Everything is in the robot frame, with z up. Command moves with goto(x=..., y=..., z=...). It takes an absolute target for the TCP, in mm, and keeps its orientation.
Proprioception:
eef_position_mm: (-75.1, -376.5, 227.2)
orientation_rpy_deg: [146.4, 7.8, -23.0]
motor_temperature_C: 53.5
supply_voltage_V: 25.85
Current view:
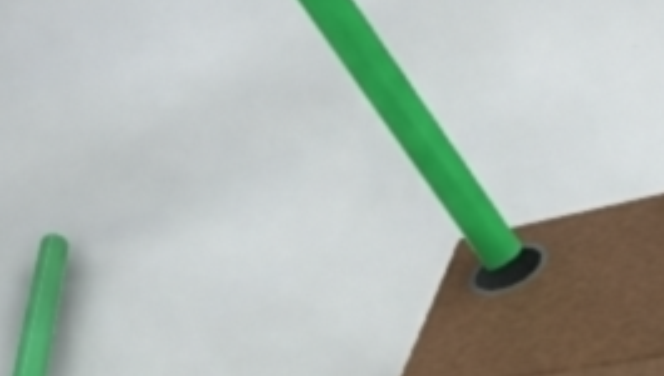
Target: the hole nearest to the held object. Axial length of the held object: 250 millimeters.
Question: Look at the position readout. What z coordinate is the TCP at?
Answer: 227.2
